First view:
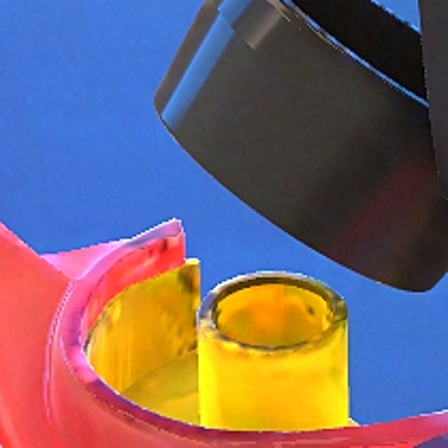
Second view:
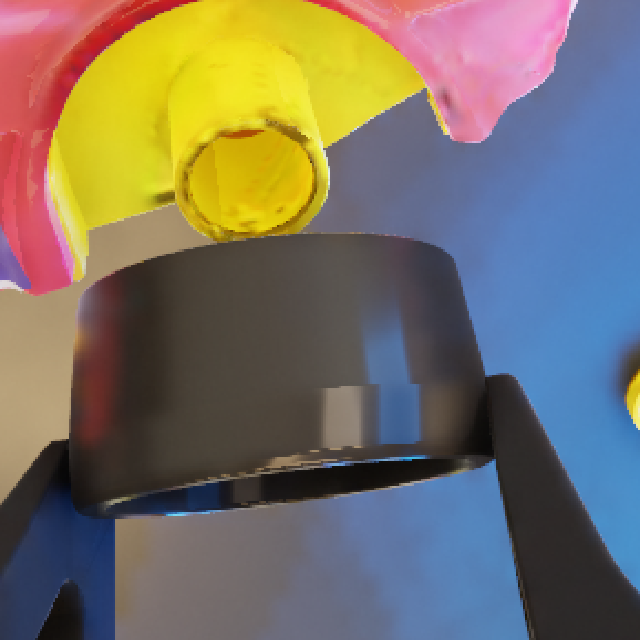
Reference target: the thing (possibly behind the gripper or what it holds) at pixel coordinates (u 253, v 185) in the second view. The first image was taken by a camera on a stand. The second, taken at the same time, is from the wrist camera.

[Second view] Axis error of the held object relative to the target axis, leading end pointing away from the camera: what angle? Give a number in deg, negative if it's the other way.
-37
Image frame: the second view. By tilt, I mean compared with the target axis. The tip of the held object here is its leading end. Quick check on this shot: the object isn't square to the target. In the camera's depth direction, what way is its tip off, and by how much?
Toward the camera, 37°
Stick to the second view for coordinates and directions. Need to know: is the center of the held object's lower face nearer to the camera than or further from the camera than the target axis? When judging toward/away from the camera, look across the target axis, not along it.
further
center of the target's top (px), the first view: [272, 310]
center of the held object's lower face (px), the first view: [294, 190]
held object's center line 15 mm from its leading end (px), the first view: [358, 97]
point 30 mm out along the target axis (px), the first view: [268, 114]
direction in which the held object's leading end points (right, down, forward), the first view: [-0.55, 0.80, 0.26]
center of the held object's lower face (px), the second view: [270, 290]
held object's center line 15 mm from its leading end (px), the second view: [283, 417]
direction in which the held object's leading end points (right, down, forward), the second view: [-0.13, -0.94, 0.32]
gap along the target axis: 18 mm
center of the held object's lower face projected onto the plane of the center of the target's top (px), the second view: [256, 207]
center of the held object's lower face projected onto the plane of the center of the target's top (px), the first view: [295, 304]
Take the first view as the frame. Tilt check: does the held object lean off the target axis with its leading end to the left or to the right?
left
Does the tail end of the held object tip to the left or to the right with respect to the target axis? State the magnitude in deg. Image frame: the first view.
35° right
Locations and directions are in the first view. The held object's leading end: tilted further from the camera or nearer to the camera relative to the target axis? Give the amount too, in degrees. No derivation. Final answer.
15° nearer
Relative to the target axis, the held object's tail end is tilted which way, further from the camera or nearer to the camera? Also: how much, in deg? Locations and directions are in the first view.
15° further
